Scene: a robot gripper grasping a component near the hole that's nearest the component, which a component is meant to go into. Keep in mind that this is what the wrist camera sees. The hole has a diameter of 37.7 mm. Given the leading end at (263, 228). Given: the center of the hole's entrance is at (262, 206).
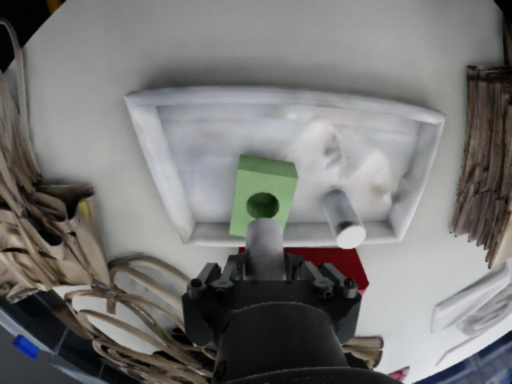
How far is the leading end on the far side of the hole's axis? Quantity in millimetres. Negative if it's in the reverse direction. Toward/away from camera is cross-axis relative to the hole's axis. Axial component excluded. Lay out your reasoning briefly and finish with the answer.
Leading end at (263, 228), hole at (262, 206)
Gap along the axis ≈ 34.8 mm
Pushed straight in, it lands at (263, 208)
Its miss has a component of 1.8 px farther from the camera
Scale that way ≈ 0.73 px/mm
Offset = 1.8 / 0.73 = 2.5 mm
Answer: 2.5
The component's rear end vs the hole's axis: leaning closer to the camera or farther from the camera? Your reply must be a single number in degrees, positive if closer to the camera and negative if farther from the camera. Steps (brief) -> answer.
If it were straight, the component would be seen about 40° from end-on
It's seen about 49° from end-on
Its rear end leans 49 - 40 = 9° farther from the camera, so its leading end points closer to the camera
Answer: -9
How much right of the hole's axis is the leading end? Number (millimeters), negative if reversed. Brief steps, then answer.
Leading end at (263, 228), hole at (262, 206)
Gap along the axis ≈ 34.8 mm
Pushed straight in, it lands at (263, 208)
Its miss has a component of 0.7 px right
Scale that way ≈ 0.89 px/mm
Offset = 0.7 / 0.89 = 0.8 mm
Answer: 0.8
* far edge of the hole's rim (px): (262, 220)
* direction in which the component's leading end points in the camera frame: [0.00, -0.65, 0.76]
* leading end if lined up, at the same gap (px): (263, 226)
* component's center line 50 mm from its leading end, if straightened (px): (264, 264)
